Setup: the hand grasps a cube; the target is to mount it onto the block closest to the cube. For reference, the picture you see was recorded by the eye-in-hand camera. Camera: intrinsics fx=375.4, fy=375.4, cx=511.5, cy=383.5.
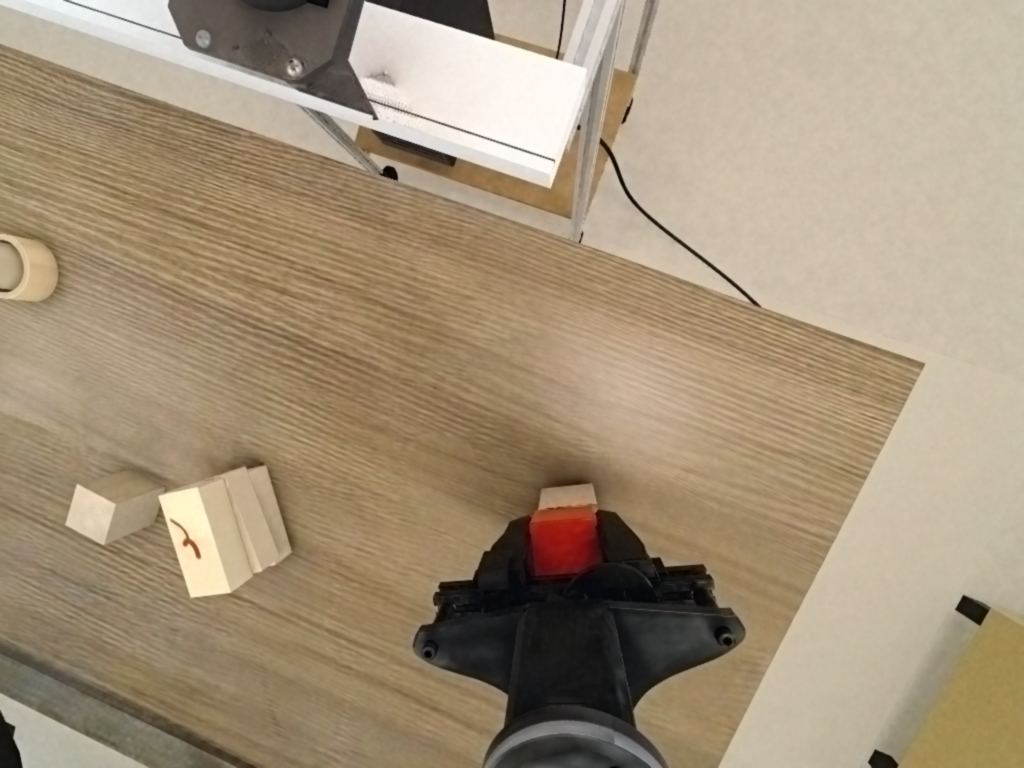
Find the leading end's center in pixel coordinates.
[566, 537]
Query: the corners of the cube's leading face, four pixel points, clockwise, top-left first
[534, 510], [592, 505], [600, 565], [541, 568]
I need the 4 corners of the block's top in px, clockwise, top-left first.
[537, 508], [597, 503], [604, 556], [545, 561]
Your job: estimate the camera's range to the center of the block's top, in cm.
21.2 cm
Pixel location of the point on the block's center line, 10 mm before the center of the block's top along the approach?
[571, 542]
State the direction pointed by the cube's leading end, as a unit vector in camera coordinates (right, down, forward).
[0.15, 0.15, 0.98]
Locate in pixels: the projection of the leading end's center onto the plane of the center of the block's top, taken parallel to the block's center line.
[566, 532]
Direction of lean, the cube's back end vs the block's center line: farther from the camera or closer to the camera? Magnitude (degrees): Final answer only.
14° closer
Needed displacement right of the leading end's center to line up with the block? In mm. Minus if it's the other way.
2
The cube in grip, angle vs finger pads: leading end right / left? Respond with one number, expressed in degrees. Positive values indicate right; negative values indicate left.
0
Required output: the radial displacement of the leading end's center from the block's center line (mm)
2
